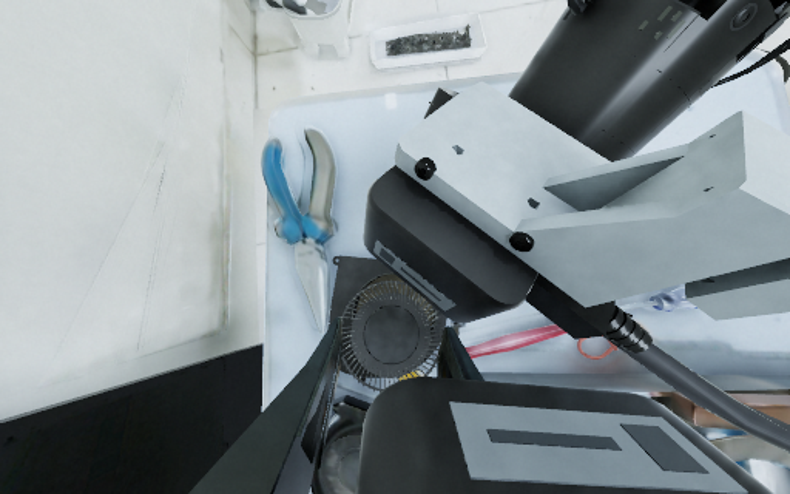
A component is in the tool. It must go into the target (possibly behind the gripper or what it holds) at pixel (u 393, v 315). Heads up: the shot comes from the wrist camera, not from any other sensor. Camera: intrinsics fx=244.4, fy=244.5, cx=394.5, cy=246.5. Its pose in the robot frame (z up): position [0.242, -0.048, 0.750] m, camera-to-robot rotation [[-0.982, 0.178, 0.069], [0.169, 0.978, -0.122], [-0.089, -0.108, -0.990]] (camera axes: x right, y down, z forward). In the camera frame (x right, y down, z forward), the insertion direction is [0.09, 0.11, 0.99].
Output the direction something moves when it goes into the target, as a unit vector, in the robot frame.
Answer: [0.00, 0.00, -1.00]
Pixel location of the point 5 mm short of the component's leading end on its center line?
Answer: [391, 333]
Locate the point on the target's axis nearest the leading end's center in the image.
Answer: [386, 327]
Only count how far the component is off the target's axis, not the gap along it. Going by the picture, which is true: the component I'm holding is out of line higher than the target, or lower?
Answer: lower
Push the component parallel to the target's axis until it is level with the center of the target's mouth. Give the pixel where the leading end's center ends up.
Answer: [397, 319]
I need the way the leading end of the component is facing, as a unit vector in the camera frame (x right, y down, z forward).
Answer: [-0.07, 0.27, 0.96]
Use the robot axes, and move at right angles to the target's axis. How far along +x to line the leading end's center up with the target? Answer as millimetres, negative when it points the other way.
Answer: 2.0
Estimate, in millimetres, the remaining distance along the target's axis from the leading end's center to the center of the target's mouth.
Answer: Hard to tell when looking along the axis: about 33 to 53 mm. A side view would help.
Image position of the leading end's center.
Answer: [391, 333]
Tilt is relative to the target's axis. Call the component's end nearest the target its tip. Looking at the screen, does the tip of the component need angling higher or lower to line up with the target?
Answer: Higher
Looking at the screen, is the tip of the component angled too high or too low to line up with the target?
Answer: Too low
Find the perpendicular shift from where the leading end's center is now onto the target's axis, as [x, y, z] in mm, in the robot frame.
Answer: [2.0, -3.7, 0.0]
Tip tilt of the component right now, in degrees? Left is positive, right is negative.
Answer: +9°
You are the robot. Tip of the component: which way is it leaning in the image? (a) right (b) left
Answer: b
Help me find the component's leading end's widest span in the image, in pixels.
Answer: 111
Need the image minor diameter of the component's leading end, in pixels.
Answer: 104
